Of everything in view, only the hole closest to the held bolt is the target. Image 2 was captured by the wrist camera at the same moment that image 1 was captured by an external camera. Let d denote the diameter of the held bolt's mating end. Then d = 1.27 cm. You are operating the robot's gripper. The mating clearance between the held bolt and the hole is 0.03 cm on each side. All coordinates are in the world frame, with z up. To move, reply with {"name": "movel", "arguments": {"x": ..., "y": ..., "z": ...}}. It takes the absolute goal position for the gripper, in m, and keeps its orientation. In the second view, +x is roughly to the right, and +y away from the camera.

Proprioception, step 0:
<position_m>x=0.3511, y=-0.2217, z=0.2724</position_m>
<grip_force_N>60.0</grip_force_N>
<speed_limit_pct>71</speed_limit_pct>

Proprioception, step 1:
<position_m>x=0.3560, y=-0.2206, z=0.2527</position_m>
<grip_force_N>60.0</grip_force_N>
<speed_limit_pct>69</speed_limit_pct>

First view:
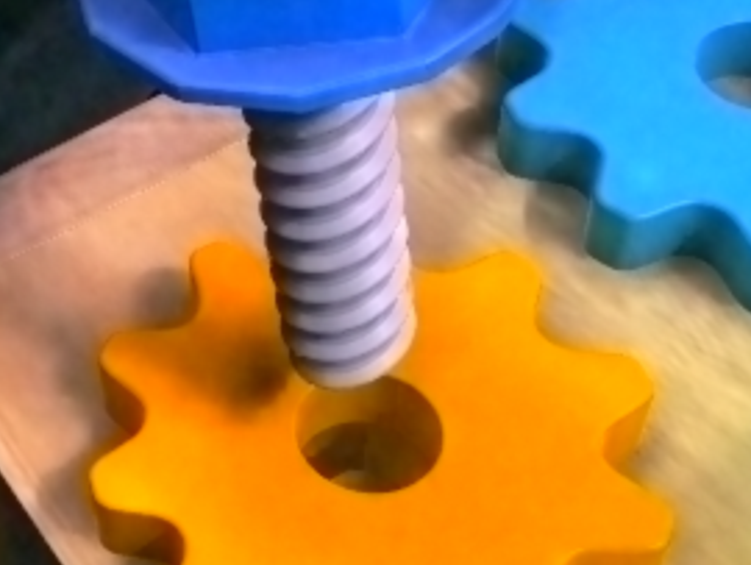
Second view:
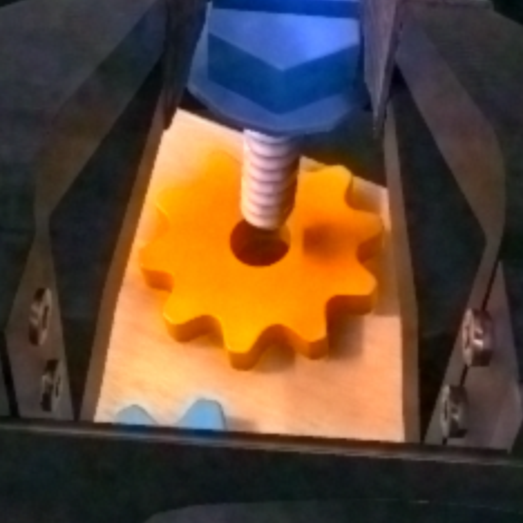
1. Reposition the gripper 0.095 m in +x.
{"name": "movel", "arguments": {"x": 0.4510, "y": -0.2206, "z": 0.2527}}
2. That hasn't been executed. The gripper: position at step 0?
x=0.3511, y=-0.2217, z=0.2724
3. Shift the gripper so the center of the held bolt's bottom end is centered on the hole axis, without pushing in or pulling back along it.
{"name": "movel", "arguments": {"x": 0.3536, "y": -0.2207, "z": 0.2527}}
